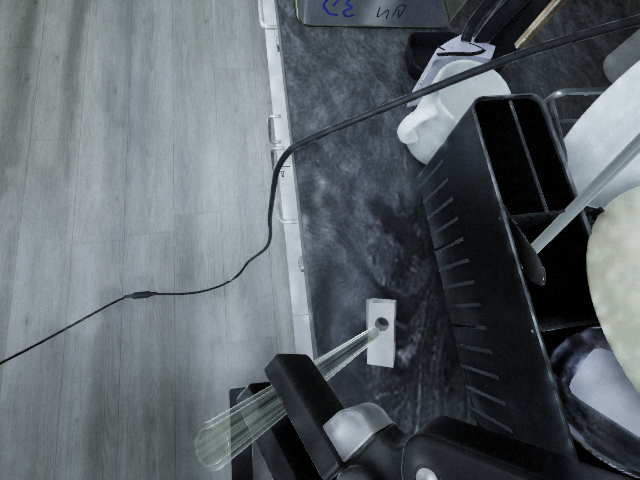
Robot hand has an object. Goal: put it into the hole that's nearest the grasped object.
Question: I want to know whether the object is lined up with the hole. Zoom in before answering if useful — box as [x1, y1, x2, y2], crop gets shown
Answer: [320, 280, 420, 380]
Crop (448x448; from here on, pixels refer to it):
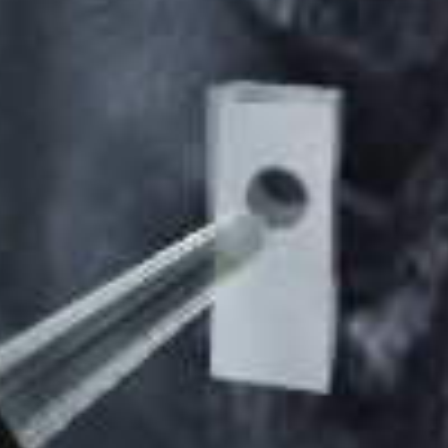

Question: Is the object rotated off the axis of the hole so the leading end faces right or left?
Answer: Right

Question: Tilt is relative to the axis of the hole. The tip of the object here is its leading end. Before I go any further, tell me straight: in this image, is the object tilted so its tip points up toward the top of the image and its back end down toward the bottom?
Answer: No

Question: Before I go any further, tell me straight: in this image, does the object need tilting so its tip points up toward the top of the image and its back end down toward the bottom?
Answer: Yes

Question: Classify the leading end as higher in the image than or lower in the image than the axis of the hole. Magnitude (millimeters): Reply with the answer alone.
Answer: Lower, 5.6 mm

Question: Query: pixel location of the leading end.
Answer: (247, 235)

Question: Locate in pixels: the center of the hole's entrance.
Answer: (276, 198)

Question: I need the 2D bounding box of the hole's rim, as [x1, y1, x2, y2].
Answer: [245, 166, 308, 230]

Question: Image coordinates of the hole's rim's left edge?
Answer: (245, 196)

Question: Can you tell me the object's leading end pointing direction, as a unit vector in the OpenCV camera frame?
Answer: [0.35, 0.16, 0.92]

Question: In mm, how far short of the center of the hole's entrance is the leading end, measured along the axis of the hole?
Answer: Unclear when looking along the axis: roughly 0 to 18 mm. A side view would settle it.

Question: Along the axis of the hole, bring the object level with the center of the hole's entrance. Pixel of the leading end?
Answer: (253, 225)

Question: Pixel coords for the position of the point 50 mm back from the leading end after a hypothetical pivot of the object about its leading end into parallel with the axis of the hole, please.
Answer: (211, 299)
